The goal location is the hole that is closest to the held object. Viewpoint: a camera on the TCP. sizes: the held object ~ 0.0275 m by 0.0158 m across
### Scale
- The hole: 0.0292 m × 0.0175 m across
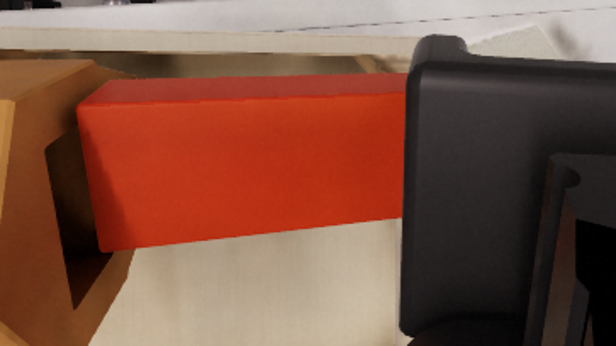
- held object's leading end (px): (103, 163)
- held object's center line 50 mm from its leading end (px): (380, 144)
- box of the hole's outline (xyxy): [43, 113, 114, 312]
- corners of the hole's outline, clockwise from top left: (43, 148), (92, 113), (114, 253), (73, 312)
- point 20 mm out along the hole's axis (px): (209, 197)
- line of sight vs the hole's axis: 69°
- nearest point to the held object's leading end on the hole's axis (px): (99, 206)
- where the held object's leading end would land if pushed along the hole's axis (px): (88, 164)
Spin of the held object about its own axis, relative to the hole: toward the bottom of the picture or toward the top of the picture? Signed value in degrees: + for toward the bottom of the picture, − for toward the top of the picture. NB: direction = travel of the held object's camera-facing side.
2
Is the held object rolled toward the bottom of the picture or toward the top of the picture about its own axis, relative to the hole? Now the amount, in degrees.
down, 2°
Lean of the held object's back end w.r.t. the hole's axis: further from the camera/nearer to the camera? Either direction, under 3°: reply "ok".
ok
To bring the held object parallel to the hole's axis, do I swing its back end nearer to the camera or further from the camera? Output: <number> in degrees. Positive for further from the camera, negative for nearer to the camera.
-2
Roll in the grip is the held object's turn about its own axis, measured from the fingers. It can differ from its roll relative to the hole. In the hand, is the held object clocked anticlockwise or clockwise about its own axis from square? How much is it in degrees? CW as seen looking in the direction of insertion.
clockwise, 3°
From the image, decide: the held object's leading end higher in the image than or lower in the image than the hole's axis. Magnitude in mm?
higher, 7.6 mm
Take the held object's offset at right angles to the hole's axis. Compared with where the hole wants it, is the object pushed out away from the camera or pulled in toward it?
Pushed out
